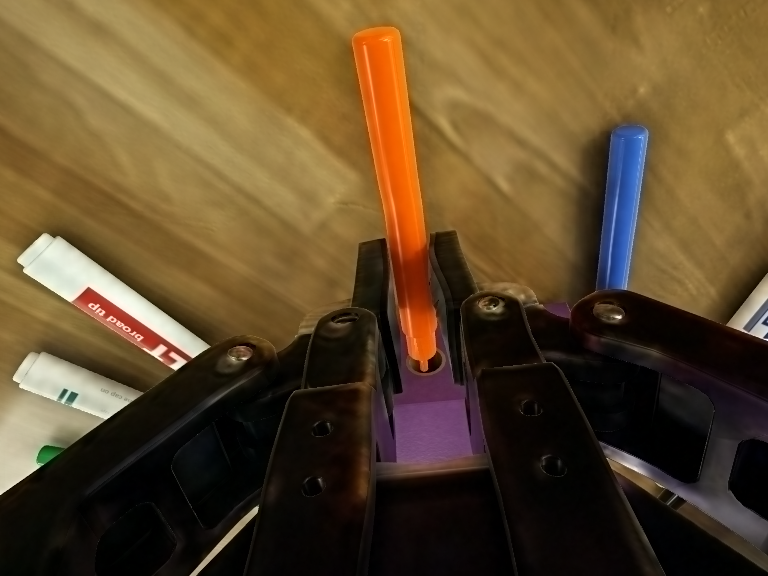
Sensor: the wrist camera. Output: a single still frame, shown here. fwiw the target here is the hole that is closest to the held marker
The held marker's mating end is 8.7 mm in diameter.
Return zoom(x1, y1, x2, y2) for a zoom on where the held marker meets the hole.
zoom(340, 270, 510, 440)
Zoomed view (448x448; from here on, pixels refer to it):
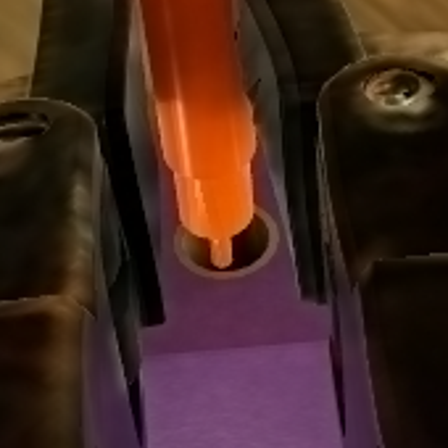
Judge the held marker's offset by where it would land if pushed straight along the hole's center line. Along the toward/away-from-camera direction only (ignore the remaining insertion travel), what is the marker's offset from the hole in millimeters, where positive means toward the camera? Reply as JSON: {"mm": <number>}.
{"mm": 8.8}
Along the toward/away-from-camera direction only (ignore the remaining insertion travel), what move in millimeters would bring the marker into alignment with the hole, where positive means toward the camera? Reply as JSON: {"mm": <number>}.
{"mm": -8.8}
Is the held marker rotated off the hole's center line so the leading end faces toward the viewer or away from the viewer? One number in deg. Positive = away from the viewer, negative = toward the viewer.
+1
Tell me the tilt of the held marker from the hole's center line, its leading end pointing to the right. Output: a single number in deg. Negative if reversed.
0
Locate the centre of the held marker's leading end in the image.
[223, 264]
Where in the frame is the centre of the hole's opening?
[226, 238]
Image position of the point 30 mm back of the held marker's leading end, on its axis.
[196, 79]
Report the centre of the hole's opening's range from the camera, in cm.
16.6 cm
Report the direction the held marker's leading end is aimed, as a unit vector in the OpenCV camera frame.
[0.15, 0.76, 0.63]
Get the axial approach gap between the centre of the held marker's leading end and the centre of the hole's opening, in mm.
5.1 mm
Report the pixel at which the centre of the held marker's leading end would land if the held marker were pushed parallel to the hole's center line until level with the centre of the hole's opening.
[227, 291]
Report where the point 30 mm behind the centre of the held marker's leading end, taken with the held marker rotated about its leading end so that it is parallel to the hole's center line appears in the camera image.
[194, 76]
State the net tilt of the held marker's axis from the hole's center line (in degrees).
1°
